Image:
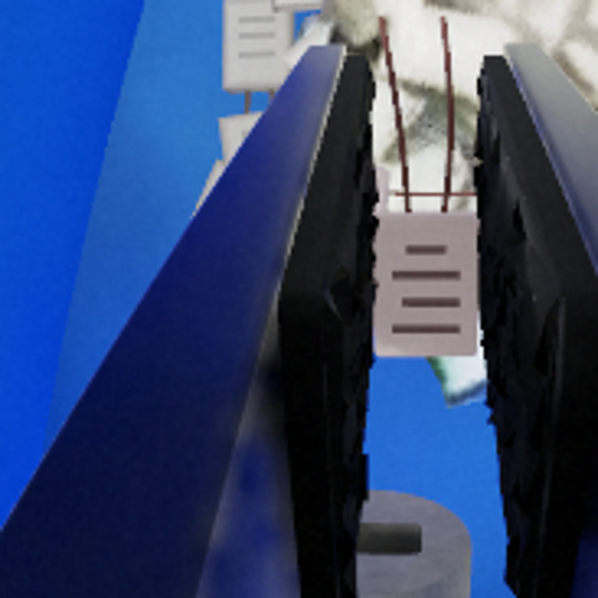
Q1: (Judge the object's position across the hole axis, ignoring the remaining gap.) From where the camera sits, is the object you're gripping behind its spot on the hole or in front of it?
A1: Behind
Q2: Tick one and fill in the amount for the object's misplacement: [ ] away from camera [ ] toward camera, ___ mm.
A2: Away from camera, 2 mm
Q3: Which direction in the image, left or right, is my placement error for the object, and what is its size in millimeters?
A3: Right, 7 mm
